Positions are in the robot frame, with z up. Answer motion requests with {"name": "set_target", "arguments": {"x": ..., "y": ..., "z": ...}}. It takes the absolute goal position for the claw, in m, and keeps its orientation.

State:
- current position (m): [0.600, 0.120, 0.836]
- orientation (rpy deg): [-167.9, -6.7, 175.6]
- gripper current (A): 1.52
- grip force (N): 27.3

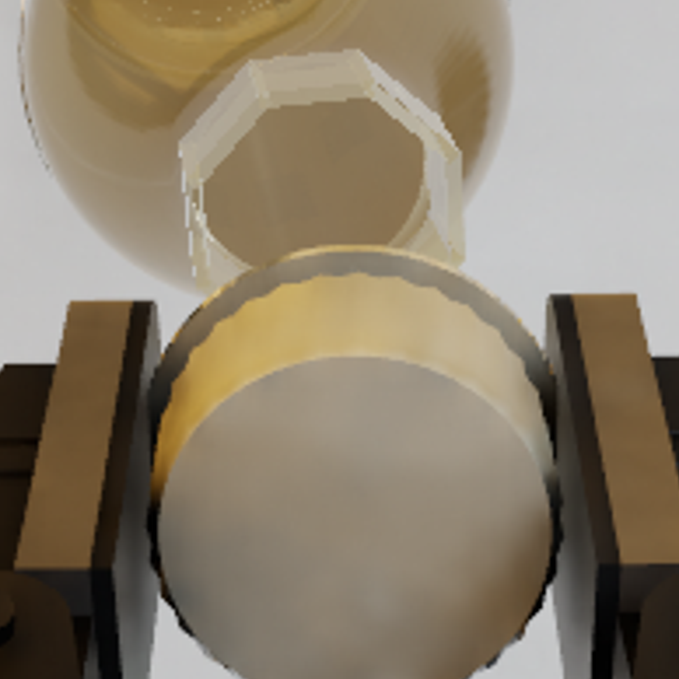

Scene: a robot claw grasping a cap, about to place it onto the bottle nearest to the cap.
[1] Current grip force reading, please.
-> 27.3 N

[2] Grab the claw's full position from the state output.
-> [0.600, 0.120, 0.836]

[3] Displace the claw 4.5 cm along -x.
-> {"name": "set_target", "arguments": {"x": 0.555, "y": 0.120, "z": 0.836}}
